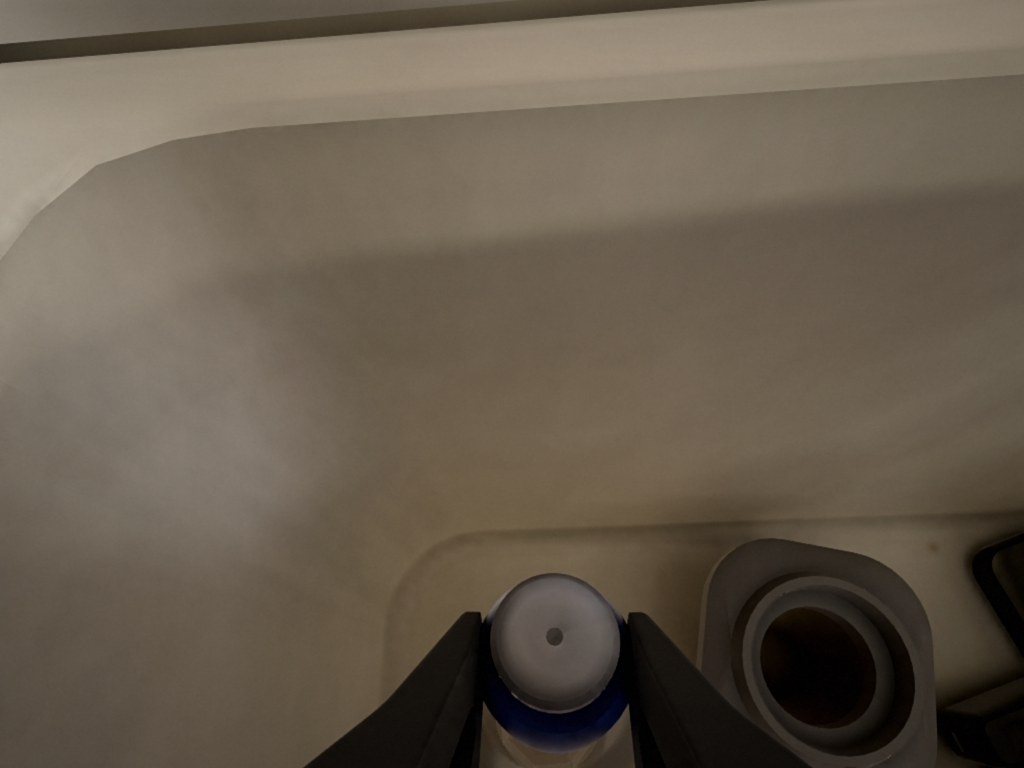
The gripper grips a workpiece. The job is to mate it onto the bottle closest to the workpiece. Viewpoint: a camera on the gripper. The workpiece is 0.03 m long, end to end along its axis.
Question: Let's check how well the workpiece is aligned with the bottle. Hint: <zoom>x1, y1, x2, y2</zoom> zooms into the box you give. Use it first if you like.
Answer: <zoom>420, 468, 720, 768</zoom>
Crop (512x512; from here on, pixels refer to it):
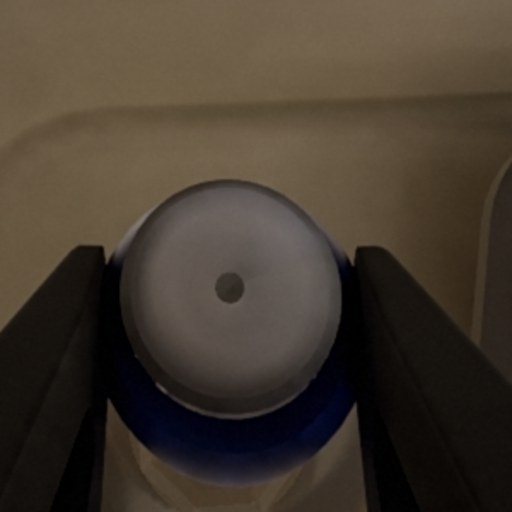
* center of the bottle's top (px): (218, 425)
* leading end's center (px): (230, 343)
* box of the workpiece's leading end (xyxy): [107, 216, 356, 486]
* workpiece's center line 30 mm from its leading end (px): (229, 287)
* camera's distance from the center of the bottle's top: 14.9 cm
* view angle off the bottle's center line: 5°
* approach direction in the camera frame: [0.06, 0.39, 0.92]
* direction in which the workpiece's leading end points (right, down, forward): [0.06, 0.53, 0.84]
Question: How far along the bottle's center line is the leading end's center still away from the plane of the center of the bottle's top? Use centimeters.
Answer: Can't tell exactly when looking along the axis: probably 1.00 to 2.60 cm. A side view would settle it.
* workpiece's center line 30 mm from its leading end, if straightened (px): (230, 354)
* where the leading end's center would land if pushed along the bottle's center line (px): (230, 337)
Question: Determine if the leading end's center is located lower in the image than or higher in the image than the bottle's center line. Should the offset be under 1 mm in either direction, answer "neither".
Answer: higher
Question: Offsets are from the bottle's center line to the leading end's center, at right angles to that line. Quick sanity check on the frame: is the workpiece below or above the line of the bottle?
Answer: Above
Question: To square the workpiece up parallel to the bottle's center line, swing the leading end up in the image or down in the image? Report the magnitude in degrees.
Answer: up, 10°
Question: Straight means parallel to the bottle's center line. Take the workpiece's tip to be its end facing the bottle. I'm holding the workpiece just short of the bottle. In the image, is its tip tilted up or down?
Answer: Down
